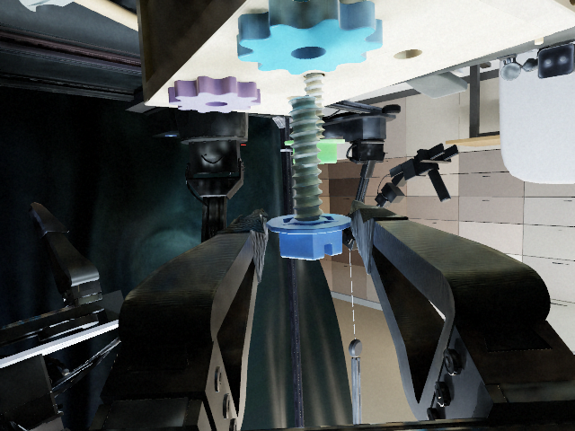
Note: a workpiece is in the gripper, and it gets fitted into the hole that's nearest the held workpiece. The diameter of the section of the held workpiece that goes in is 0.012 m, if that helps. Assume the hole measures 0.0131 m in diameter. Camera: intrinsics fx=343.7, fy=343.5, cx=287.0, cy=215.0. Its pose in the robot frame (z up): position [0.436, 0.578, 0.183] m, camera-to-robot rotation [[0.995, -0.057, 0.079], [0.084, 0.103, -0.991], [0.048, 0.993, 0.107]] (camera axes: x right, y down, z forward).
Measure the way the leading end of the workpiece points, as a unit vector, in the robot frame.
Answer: [-0.01, 0.06, -1.00]
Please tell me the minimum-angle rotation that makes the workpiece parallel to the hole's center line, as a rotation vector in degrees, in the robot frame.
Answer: [-4, 0, 0]
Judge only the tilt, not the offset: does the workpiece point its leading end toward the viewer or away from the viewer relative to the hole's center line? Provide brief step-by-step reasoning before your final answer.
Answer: If it were straight, the workpiece would be seen about 77° from end-on
It's seen about 81° from end-on
Its rear end leans 81 - 77 = 4° away from the viewer, so its leading end points toward the viewer
Answer: toward
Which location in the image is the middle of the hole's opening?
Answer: (308, 53)
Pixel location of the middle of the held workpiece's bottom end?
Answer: (302, 98)
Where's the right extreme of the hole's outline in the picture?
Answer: (326, 52)
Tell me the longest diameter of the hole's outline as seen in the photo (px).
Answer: 35 px
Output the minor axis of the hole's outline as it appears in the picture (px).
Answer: 13 px
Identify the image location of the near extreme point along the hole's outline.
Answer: (308, 46)
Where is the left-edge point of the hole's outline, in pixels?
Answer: (290, 54)
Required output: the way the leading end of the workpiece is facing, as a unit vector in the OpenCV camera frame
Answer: [-0.05, -0.98, -0.17]
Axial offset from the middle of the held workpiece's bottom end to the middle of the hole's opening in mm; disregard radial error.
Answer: 16.7 mm
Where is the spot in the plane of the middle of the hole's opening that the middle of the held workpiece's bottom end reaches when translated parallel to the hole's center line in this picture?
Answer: (300, 51)
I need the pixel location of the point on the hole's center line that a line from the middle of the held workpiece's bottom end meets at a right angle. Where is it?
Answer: (310, 98)
